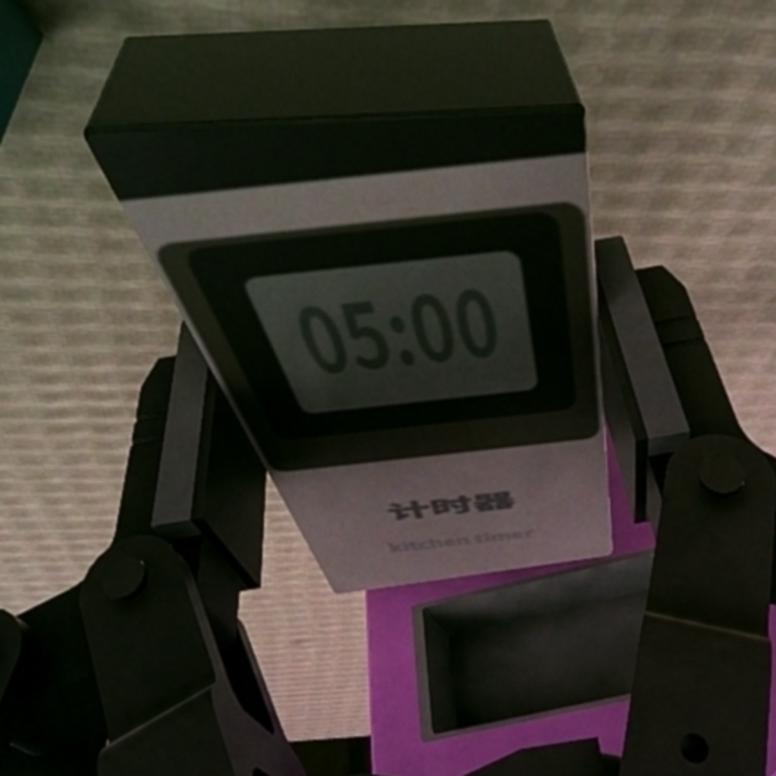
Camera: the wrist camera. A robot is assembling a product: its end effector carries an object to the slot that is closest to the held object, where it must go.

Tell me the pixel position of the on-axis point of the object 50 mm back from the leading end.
(431, 358)
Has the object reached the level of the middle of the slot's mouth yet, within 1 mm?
No
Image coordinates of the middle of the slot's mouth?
(564, 637)
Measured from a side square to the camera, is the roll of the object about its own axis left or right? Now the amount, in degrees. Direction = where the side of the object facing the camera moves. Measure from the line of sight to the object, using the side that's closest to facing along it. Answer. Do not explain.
Left, 5°
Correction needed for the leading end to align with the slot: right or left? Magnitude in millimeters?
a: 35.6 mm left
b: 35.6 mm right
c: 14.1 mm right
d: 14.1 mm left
c
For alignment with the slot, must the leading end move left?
No
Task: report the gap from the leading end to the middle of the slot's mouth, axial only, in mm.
19.0 mm
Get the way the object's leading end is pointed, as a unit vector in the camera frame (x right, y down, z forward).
[0.13, 0.70, 0.70]
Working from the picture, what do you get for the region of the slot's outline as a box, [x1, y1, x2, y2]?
[422, 544, 730, 734]
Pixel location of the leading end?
(467, 527)
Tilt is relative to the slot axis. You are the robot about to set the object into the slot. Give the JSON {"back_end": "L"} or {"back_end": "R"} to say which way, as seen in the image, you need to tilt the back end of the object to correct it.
{"back_end": "L"}
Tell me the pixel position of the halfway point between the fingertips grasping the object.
(413, 328)
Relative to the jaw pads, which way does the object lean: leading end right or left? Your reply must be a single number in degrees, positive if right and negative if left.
-2
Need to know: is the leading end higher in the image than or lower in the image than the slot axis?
Higher
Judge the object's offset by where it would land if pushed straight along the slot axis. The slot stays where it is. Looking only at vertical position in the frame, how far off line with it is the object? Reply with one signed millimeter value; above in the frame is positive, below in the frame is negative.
+17.3 mm
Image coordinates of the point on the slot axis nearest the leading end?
(541, 603)
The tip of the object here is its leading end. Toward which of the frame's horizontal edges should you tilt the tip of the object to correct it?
Toward the top edge
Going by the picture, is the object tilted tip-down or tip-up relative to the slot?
tip-down
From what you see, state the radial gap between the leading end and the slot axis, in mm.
22.3 mm
